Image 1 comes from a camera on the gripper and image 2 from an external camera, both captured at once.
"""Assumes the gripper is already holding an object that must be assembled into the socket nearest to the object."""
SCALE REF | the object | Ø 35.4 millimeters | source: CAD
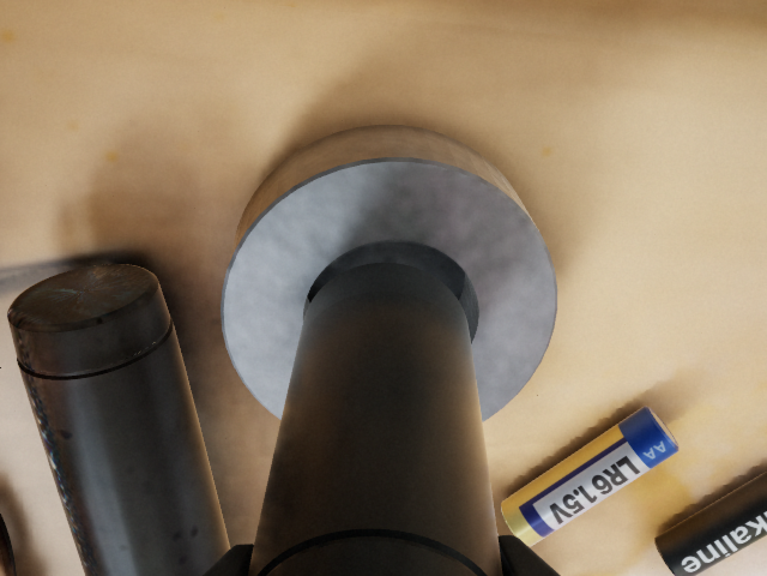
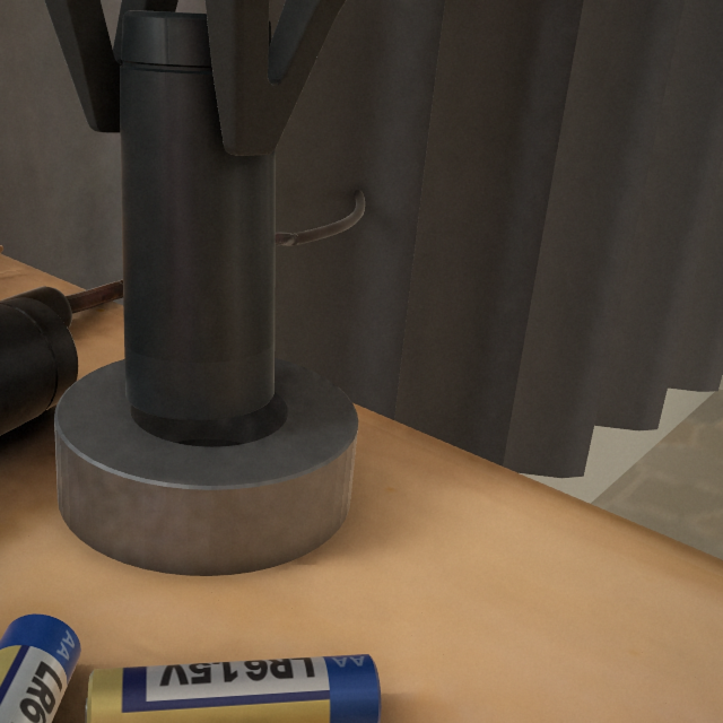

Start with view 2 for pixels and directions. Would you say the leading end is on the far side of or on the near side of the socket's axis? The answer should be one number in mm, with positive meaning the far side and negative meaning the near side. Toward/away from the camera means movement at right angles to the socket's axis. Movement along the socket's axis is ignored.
-0.4
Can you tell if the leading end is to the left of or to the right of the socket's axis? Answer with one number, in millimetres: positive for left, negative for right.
2.4
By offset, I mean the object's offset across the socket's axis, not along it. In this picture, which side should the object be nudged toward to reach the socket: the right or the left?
It should be nudged toward the right.
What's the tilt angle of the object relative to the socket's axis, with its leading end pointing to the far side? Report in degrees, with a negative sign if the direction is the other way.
-6
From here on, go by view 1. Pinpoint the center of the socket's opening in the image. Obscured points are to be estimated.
x=391, y=320
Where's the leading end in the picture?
x=385, y=338
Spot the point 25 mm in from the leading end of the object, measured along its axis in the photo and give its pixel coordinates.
x=382, y=404
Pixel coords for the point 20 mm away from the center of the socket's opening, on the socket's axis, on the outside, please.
x=399, y=373
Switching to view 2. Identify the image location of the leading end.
x=200, y=393
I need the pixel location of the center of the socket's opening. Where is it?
x=210, y=408
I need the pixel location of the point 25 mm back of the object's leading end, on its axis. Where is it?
x=199, y=293
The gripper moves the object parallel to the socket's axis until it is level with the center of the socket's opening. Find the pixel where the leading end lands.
x=200, y=409
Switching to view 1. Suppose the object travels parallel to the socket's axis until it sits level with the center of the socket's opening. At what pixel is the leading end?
x=384, y=327
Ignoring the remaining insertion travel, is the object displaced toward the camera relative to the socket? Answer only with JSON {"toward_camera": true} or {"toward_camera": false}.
{"toward_camera": false}
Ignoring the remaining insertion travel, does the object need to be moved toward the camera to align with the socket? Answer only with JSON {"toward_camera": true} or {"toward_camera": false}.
{"toward_camera": true}
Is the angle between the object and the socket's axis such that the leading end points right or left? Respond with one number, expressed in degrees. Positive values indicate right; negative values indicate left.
5
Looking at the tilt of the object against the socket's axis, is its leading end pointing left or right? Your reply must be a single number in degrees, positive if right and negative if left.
5
